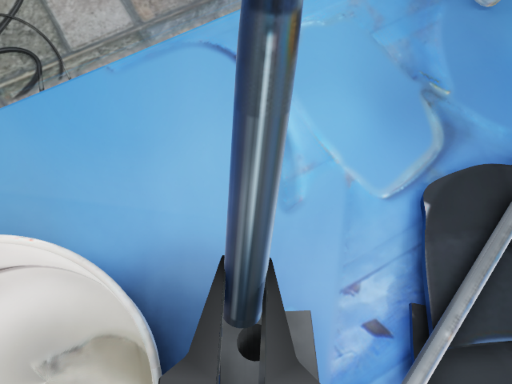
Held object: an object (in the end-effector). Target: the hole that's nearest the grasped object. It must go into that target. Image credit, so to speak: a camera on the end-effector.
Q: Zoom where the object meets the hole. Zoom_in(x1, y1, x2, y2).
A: zoom_in(140, 174, 350, 384)
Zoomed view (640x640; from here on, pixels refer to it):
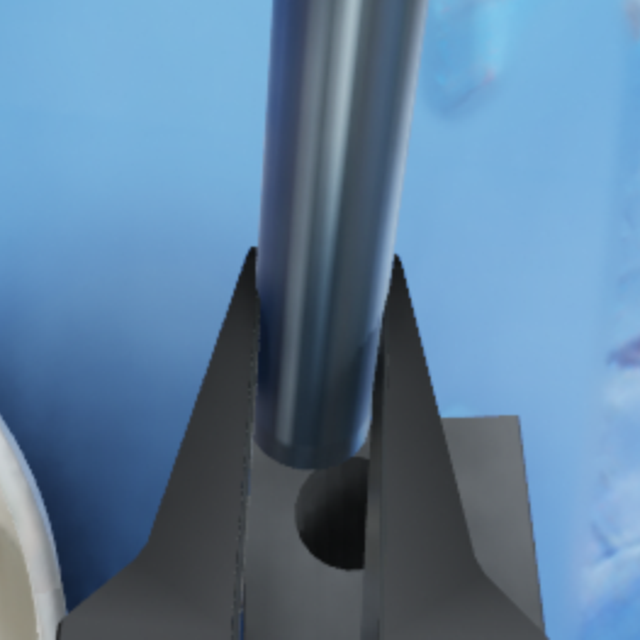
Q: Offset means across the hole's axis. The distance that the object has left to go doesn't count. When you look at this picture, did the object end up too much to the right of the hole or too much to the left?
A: left
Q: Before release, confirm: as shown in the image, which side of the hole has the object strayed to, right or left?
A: Left
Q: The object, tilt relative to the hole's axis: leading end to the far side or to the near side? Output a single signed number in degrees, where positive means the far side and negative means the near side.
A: -12.0
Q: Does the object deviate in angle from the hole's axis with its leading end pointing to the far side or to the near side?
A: near side
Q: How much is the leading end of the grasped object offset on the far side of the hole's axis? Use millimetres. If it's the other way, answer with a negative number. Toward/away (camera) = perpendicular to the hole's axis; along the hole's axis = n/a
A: -1.5
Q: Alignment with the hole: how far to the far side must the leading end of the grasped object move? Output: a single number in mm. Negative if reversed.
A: 1.5
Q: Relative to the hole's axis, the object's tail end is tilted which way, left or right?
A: right
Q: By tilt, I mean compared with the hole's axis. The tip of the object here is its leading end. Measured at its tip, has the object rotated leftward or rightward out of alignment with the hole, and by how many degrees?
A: Leftward, 5.2°
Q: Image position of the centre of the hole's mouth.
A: (352, 512)
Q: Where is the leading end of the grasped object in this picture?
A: (308, 417)
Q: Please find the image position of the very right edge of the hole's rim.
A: (410, 509)
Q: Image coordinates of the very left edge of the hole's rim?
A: (294, 514)
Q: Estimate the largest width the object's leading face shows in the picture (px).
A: 122
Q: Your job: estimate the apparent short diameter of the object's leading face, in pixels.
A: 100
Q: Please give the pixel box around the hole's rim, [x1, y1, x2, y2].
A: [295, 456, 410, 570]
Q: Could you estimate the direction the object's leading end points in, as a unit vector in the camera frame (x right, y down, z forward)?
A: [-0.08, 0.78, 0.62]
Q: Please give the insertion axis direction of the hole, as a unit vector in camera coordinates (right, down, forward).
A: [0.00, 0.64, 0.77]
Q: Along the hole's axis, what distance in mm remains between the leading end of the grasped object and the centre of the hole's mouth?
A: 27.7 mm
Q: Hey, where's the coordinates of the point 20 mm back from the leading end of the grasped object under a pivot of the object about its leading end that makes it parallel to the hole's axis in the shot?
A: (302, 313)
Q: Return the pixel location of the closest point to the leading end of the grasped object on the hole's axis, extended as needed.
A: (352, 401)
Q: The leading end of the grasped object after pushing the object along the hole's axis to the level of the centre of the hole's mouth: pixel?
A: (315, 526)
